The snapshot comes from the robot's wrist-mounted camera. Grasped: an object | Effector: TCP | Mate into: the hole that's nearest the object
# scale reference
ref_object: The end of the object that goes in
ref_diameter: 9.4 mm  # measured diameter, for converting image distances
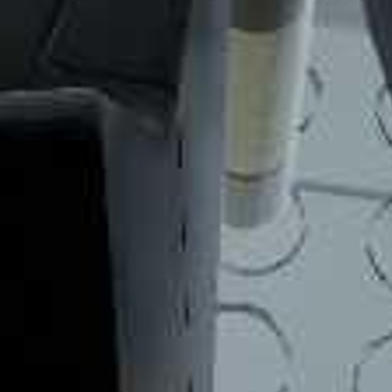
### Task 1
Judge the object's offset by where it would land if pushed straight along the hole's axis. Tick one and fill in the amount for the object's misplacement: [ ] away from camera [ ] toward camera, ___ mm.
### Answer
Toward camera, 1.6 mm
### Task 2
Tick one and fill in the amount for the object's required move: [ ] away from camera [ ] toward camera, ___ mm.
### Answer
Away from camera, 1.6 mm
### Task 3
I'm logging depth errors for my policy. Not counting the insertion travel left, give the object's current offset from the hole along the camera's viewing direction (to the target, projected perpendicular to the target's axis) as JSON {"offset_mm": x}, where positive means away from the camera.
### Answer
{"offset_mm": -1.6}
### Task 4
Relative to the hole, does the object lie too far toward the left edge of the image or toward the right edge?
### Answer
It lies too far toward the left edge.
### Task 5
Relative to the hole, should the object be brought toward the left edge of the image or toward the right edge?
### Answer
It should be brought toward the right edge.
